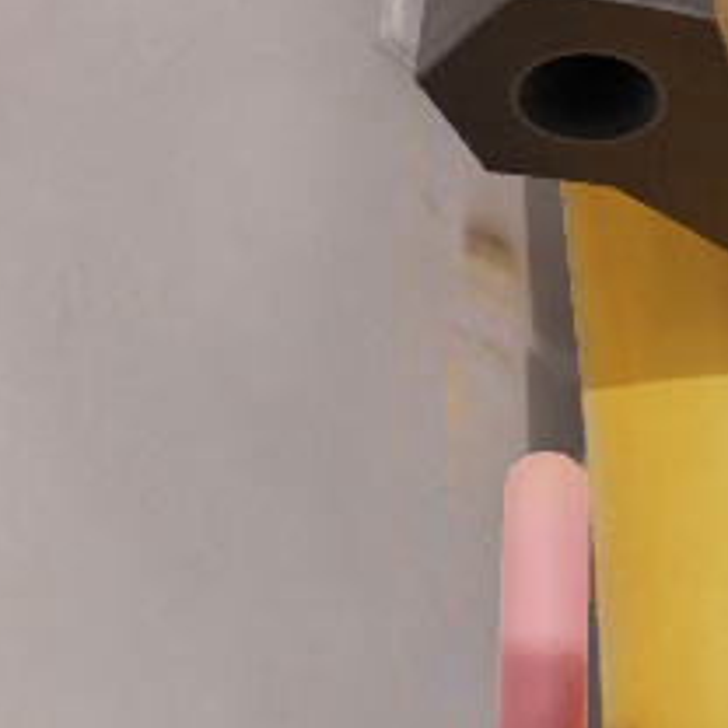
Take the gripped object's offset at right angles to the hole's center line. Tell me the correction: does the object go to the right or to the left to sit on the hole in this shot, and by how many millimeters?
To the right, 2.6 millimeters
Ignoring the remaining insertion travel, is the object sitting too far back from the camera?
Yes.
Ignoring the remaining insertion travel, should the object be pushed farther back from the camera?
No.
